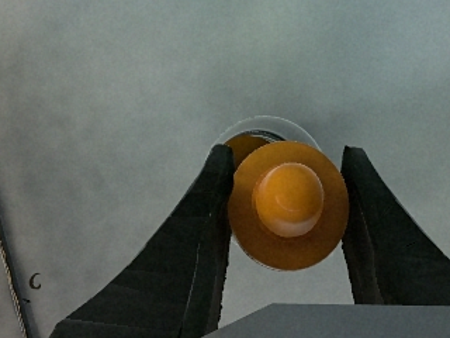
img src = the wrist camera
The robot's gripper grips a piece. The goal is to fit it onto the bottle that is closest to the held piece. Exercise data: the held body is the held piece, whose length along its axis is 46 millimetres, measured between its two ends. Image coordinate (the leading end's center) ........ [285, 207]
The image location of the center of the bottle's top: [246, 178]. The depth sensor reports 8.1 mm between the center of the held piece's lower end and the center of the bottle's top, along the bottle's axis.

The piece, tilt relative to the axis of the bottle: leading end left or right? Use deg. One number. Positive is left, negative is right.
5

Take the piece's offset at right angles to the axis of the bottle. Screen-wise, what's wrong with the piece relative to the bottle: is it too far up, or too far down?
It's too far down on the screen.

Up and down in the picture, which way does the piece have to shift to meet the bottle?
Up

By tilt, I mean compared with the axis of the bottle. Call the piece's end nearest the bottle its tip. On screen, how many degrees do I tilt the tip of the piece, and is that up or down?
6°, up
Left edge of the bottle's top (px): [204, 178]
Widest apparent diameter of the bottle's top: 89 px
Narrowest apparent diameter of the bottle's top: 83 px
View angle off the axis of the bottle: 6 deg
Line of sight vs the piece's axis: 4 deg
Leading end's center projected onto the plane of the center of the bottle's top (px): [286, 206]
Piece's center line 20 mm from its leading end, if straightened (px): [282, 211]
